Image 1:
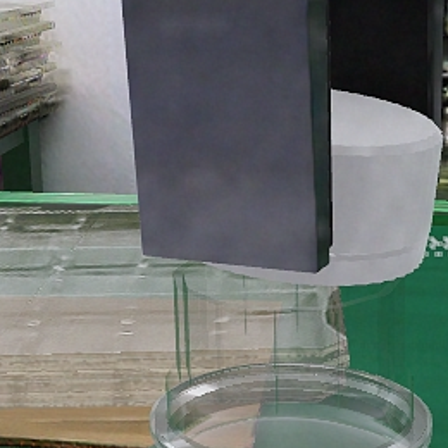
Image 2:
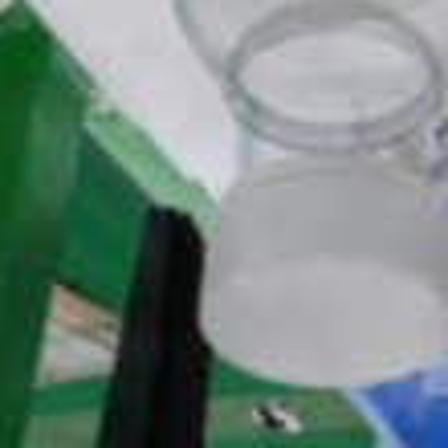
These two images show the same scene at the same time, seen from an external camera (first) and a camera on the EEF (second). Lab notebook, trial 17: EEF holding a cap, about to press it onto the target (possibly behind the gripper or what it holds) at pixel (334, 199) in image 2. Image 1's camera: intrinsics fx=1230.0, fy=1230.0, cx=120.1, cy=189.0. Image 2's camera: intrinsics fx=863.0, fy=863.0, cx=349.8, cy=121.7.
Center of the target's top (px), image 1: (286, 273)
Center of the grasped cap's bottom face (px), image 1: (288, 236)
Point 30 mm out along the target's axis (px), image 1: (283, 66)
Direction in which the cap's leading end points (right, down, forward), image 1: [-0.08, 0.95, 0.29]
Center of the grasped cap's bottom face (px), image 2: (331, 229)
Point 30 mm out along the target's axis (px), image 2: (335, 381)
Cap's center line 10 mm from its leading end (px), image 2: (330, 282)
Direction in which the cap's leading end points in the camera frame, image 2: [0.00, -0.74, 0.68]
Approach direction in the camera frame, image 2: [-0.01, -0.82, 0.57]
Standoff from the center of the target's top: 5 mm
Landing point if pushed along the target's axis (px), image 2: (331, 199)
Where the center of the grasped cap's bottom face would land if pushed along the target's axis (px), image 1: (288, 272)
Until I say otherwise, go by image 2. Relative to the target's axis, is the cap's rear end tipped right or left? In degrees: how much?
1° left
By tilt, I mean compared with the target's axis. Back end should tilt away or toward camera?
away
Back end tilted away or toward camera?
toward
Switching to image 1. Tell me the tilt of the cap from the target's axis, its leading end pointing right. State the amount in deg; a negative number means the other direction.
-8
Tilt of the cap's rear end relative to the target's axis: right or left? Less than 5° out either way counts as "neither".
Right
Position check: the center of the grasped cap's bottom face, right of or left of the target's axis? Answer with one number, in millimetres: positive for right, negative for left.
0
